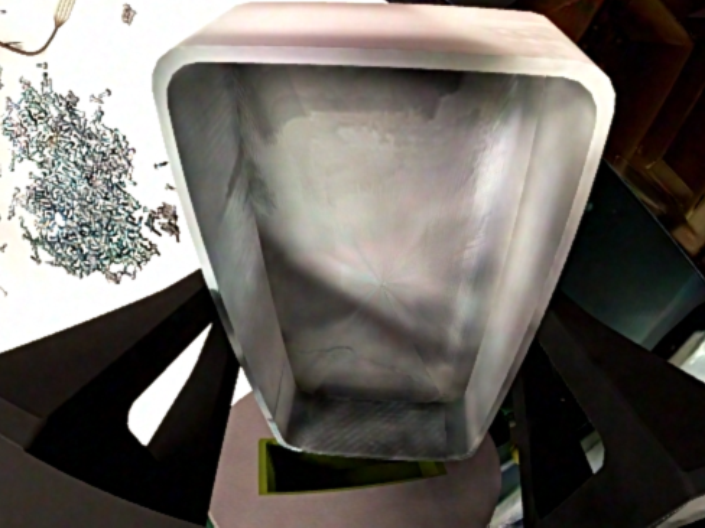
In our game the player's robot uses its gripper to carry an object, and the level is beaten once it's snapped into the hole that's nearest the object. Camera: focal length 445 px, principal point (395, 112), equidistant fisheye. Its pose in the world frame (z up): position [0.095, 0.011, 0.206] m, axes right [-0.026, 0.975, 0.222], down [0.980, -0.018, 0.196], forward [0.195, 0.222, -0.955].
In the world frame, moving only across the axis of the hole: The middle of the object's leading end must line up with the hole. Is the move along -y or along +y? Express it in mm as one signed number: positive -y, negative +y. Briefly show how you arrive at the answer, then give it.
Move right ≈ -11.4 mm, along [0.00, 0.99, 0.14]
Move farther from the camera ≈ 4.1 mm, along [0.00, 0.14, -0.99]
y: -11.4 × 0.99 + 4.1 × 0.14 = -10.7 mm
Final answer: +10.7
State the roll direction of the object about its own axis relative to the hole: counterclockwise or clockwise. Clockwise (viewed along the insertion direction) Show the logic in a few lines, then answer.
Across its leading end, its midline runs from (295, 419) to (461, 429)
Matched to the hole, that would run from (294, 436) to (457, 411)
So it's rolled about 14° clockwise
Final answer: clockwise
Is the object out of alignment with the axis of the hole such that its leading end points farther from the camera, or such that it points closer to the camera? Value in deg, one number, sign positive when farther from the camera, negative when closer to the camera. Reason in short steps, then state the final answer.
If it were straight, the object would be seen about 38° from end-on
It's seen about 23° from end-on
Its tail end leans 38 - 23 = 15° closer to the camera, so its leading end points farther from the camera
Final answer: +15
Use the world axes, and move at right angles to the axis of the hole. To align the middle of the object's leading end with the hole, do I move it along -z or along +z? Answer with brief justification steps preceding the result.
Move right ≈ -11.4 mm, along [0.00, 0.99, 0.14]
Move farther from the camera ≈ 4.1 mm, along [0.00, 0.14, -0.99]
z: -11.4 × 0.14 + 4.1 × -0.99 = -5.7 mm
Final answer: -z
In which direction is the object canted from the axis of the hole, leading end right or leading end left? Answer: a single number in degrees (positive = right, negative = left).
+1
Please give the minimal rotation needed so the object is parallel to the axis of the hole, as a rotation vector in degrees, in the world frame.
[0, -15, -3]
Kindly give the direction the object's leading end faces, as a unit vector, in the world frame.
[0.96, 0.05, -0.26]
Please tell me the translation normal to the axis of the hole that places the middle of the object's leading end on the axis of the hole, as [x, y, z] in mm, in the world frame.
[0.0, -10.7, -5.7]
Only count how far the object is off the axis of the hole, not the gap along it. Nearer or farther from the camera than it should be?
nearer
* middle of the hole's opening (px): (348, 460)
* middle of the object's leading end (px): (377, 427)
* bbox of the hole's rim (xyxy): [265, 425, 438, 492]
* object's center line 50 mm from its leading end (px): (378, 360)
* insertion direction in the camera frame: [-0.03, 0.98, 0.19]
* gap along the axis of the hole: 29.0 mm
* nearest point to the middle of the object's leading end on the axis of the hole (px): (345, 419)
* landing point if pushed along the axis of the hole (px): (377, 467)
